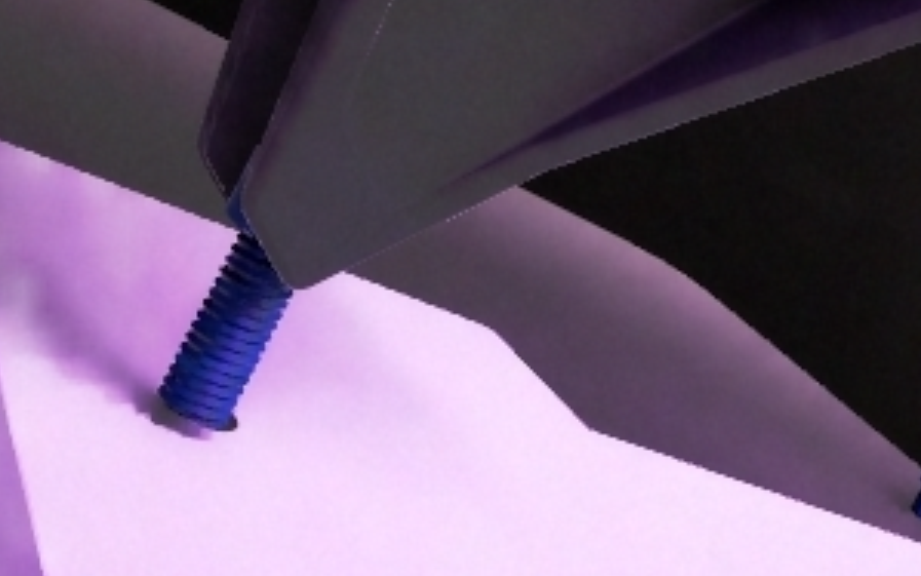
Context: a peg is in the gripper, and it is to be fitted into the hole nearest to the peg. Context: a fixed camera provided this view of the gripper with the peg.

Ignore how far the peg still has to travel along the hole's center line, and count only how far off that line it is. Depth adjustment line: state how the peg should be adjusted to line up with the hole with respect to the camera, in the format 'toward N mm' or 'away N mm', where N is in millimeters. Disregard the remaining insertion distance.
away 6.3 mm

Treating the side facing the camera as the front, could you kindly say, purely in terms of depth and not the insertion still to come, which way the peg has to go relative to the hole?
Toward the back
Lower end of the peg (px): [191, 408]
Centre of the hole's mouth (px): [199, 407]
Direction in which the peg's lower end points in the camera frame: [-0.46, 0.89, 0.04]
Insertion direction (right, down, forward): [-0.49, 0.87, 0.07]
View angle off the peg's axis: 71.2°
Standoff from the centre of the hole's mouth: 1.9 mm
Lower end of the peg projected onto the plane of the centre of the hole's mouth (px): [182, 424]
